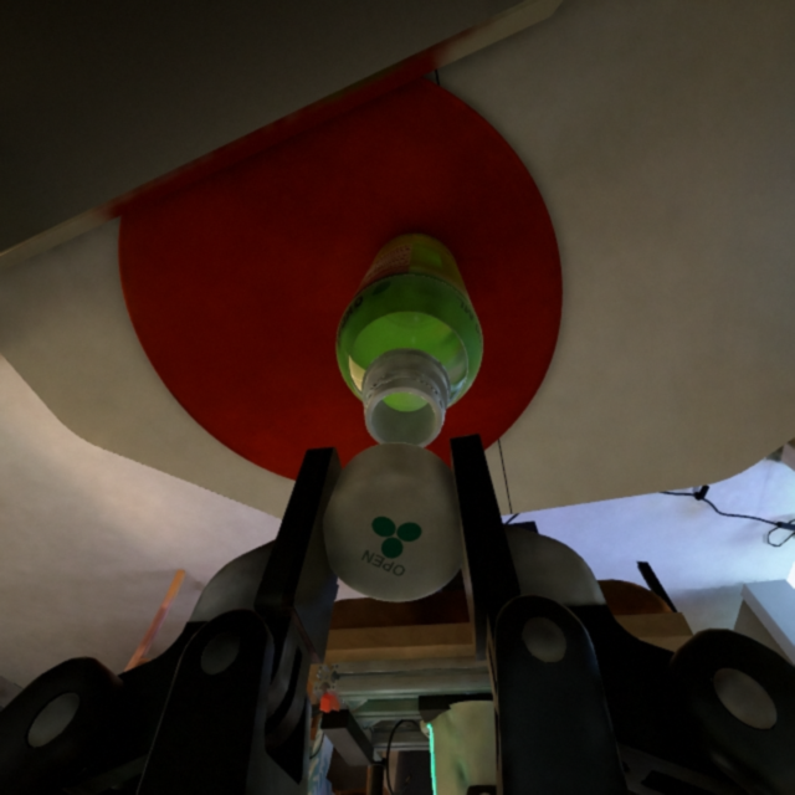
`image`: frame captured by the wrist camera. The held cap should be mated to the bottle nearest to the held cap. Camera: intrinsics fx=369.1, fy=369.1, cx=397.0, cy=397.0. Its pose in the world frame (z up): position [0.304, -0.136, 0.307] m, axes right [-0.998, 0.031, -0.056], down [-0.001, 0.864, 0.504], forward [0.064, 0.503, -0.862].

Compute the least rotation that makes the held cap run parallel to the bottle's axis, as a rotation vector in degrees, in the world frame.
[-14, 1, 0]
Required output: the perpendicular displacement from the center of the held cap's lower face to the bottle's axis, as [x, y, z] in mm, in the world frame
[-0.1, -0.3, 0.0]
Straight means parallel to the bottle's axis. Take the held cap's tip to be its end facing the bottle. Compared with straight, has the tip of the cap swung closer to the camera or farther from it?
farther
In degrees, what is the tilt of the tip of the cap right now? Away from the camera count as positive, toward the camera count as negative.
+14°
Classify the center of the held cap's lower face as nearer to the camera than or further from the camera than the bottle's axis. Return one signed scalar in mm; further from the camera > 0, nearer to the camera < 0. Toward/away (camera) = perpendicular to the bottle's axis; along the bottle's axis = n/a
0.3
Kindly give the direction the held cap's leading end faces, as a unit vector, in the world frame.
[0.02, 0.25, -0.97]
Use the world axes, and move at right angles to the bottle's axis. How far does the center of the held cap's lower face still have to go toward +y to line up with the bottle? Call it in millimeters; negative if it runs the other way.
-0.3
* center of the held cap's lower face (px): (397, 497)
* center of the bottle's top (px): (403, 420)
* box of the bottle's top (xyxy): [364, 387, 442, 451]
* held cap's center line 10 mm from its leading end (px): (395, 522)
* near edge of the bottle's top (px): (406, 386)
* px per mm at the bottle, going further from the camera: 2.6
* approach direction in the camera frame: [0.06, -0.50, 0.86]
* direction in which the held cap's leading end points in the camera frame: [0.05, -0.27, 0.96]
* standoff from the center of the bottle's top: 32.9 mm
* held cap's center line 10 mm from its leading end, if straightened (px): (394, 531)
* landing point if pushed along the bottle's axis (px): (403, 421)
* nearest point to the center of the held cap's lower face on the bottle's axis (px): (397, 496)
